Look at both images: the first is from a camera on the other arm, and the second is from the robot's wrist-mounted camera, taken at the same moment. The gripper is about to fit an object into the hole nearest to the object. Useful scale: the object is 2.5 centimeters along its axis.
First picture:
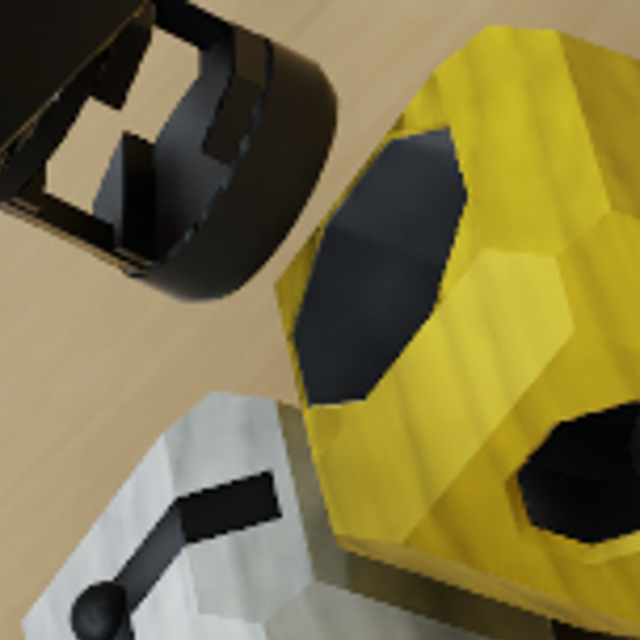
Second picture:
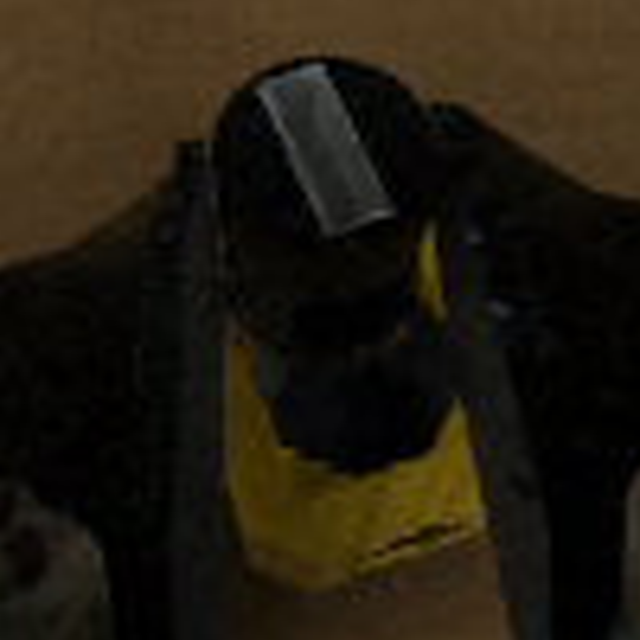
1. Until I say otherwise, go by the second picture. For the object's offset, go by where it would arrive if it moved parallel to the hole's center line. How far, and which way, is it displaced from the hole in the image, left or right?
4.1 mm left

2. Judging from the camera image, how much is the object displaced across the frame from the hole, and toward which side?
4.1 mm toward the left

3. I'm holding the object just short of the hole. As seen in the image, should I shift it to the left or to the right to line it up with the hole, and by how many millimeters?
To the right, 4.1 mm

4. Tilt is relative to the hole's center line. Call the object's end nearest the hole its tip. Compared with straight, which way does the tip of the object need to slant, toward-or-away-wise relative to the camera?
Away from the camera

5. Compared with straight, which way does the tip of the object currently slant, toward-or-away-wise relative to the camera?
Toward the camera

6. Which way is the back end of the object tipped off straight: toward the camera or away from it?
The back end is tipped away from the camera.

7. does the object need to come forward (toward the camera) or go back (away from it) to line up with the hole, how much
forward, 5.0 mm
